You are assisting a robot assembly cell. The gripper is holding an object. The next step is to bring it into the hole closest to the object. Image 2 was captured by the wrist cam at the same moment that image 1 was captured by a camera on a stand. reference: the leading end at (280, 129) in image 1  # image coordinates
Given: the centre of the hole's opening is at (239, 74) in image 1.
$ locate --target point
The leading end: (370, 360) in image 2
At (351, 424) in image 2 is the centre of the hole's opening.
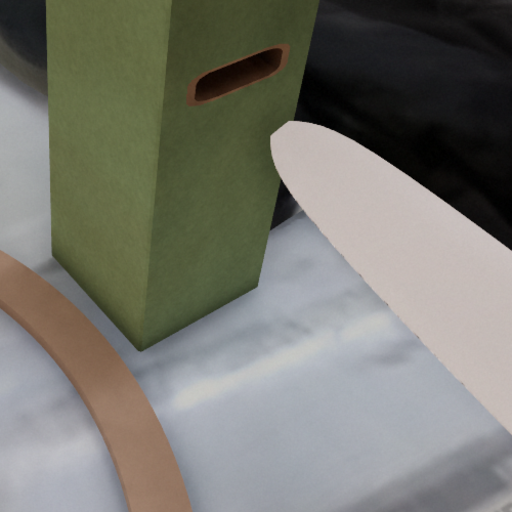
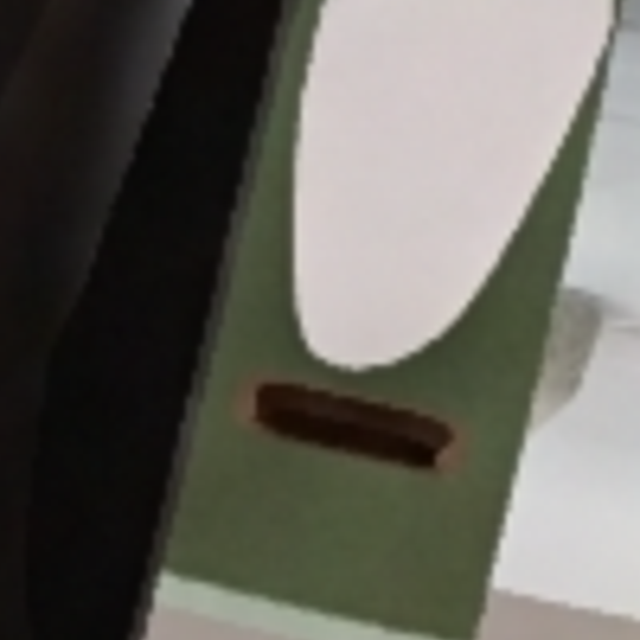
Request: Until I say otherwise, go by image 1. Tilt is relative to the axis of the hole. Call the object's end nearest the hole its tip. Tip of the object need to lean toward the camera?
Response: No
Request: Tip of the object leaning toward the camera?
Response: Yes
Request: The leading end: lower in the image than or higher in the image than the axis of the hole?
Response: Lower
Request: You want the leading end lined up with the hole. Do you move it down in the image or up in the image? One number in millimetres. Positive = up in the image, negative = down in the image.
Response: 3
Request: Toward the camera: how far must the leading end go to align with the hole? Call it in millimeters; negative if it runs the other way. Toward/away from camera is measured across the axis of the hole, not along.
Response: 3
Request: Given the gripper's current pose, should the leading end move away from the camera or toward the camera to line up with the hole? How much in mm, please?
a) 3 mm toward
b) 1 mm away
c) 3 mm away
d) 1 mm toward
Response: a
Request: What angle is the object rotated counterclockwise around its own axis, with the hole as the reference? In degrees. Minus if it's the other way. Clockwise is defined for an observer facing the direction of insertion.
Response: 25
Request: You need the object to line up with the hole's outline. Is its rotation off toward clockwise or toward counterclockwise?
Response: It's off toward counterclockwise.
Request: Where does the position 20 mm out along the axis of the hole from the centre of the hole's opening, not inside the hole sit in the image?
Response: (332, 141)
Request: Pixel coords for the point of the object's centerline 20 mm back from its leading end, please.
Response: (375, 213)
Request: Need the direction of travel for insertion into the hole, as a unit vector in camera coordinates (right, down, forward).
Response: [-0.61, -0.57, 0.55]
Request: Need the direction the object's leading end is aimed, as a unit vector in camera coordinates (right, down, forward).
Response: [-0.61, -0.64, 0.47]
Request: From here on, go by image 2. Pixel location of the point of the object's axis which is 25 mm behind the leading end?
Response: (398, 263)
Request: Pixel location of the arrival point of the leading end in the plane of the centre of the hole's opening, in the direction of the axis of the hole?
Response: (362, 382)
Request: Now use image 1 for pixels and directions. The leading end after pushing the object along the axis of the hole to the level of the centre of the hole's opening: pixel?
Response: (236, 96)
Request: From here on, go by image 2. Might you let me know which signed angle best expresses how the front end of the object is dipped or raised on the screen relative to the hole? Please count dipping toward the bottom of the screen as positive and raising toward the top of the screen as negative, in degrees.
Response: +7°
